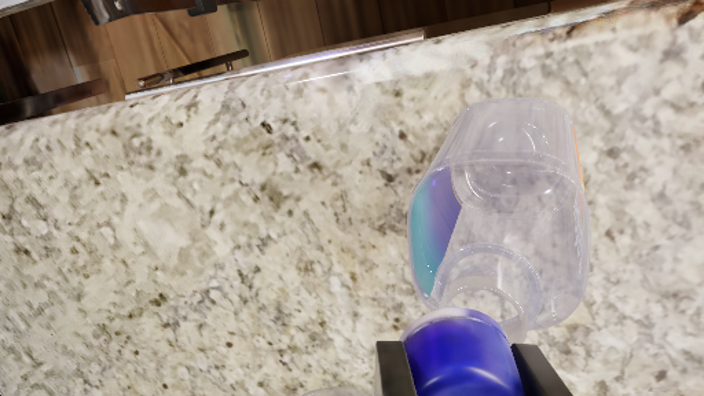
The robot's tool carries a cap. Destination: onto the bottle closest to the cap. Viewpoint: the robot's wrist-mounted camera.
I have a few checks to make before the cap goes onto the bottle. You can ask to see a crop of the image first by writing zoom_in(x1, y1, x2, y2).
zoom_in(380, 166, 610, 396)
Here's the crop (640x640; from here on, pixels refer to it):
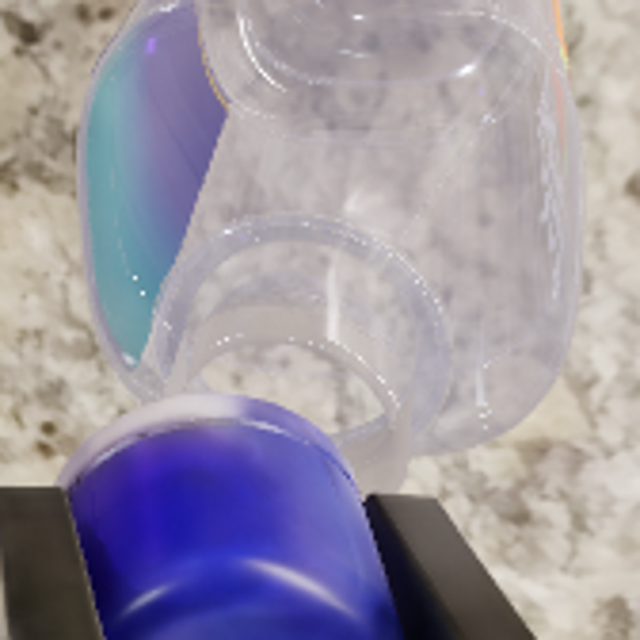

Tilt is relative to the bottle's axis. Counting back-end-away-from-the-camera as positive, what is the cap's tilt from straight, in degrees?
4 degrees

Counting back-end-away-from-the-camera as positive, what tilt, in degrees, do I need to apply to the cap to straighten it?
-4 degrees

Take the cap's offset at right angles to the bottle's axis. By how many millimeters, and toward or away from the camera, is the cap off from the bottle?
4.9 mm away from the camera.

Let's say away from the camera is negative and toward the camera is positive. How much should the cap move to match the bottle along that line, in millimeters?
+4.9 mm

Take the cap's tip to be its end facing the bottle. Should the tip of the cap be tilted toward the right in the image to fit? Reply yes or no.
yes

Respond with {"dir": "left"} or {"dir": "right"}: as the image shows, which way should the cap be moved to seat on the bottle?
{"dir": "right"}

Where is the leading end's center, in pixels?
(200, 518)

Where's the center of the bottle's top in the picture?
(282, 439)

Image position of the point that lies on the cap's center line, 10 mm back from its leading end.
(216, 591)

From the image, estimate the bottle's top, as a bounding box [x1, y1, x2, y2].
[158, 328, 411, 546]

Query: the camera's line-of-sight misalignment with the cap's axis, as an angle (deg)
42

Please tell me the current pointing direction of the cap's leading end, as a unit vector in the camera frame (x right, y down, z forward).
[0.00, -0.45, 0.89]

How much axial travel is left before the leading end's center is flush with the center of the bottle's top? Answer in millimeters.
10.0 mm

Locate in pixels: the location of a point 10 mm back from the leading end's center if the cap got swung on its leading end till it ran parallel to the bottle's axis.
(185, 579)

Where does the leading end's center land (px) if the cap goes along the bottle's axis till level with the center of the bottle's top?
(214, 463)

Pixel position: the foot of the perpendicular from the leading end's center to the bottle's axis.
(272, 493)

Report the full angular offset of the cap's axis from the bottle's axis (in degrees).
18
